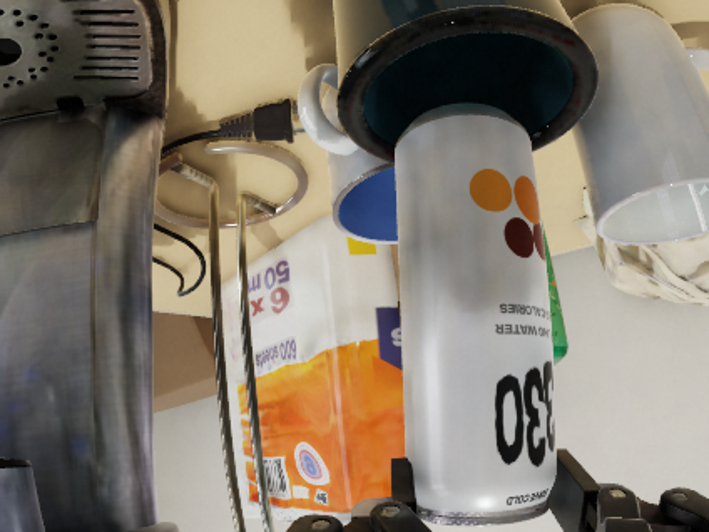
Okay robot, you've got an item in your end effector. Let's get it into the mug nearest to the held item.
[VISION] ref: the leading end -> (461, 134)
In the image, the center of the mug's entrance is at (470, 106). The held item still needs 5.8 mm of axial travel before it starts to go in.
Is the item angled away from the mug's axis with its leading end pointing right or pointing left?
Right

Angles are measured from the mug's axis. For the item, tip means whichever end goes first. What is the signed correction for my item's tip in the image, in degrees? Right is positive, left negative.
-5°

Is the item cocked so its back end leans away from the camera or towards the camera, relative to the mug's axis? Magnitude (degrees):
Away, 1°

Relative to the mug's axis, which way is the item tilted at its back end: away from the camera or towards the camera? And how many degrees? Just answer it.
Away, 1°

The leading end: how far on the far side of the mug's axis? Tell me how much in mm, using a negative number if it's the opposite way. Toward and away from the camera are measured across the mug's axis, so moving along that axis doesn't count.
10.2

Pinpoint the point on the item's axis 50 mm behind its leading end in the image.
(473, 246)

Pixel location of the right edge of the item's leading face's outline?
(518, 128)

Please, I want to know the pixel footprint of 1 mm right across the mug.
2.5

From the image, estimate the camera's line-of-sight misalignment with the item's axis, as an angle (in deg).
57°

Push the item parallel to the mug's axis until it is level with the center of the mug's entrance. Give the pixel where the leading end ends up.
(458, 123)

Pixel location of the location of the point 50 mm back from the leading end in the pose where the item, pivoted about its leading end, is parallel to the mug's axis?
(484, 244)

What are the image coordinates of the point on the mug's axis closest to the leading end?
(473, 117)
